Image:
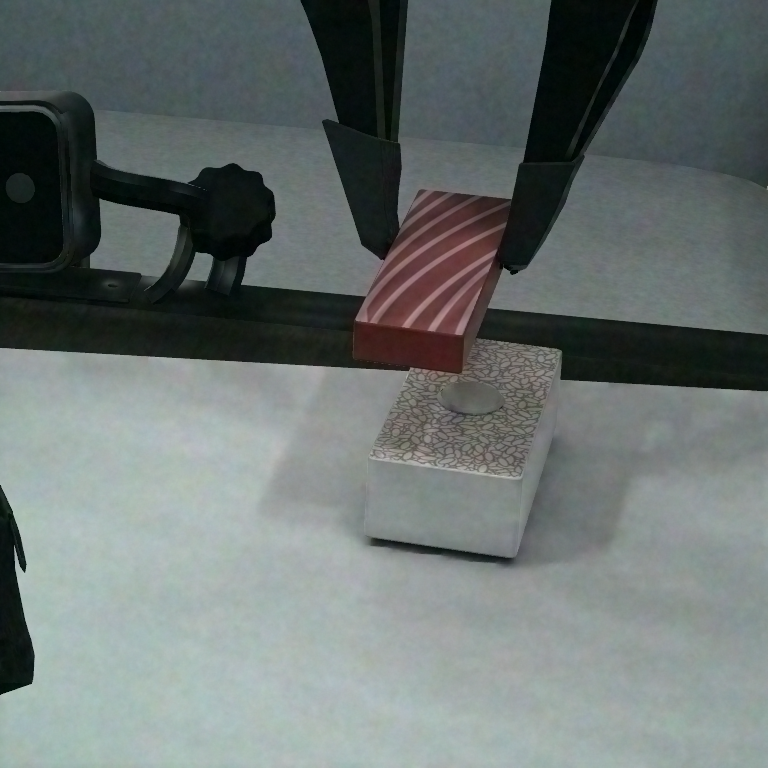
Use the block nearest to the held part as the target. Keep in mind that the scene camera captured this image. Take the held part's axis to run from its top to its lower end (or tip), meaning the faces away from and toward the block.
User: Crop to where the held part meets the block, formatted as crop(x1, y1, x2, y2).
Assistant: crop(350, 190, 600, 440)
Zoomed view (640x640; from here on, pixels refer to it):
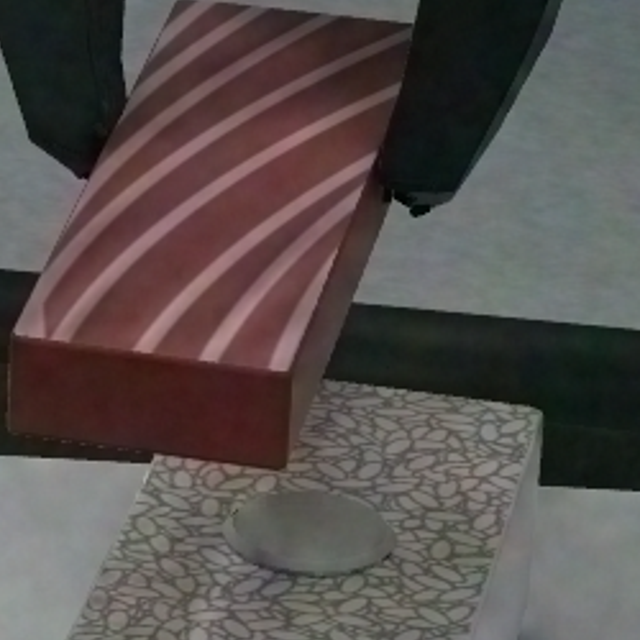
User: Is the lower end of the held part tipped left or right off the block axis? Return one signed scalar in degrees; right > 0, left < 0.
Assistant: +0.7
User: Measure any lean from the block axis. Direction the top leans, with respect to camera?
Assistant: Toward the camera.
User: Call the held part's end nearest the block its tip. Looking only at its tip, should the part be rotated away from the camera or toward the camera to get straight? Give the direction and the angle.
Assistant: Toward the camera, 1.6°
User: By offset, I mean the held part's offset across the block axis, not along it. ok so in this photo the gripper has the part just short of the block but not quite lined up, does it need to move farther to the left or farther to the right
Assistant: farther to the right
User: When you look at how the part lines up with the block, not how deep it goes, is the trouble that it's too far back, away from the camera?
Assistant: No
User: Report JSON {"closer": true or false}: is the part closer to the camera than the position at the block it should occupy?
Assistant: {"closer": true}
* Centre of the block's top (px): (310, 525)
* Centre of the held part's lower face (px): (224, 271)
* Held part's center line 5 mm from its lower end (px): (227, 220)
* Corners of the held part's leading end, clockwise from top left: (169, 87), (426, 117), (285, 474), (2, 439)
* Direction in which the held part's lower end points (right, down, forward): [-0.04, 0.89, 0.46]
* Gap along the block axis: 25.9 mm
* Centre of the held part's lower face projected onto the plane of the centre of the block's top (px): (207, 528)
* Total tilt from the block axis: 1.7°
